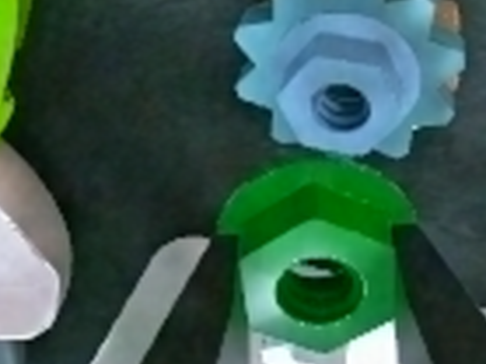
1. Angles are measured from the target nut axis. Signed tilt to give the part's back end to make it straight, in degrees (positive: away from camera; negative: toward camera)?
+15°
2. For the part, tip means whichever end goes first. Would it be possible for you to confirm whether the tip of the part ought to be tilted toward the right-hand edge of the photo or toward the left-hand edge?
It ought to be tilted toward the right-hand edge.
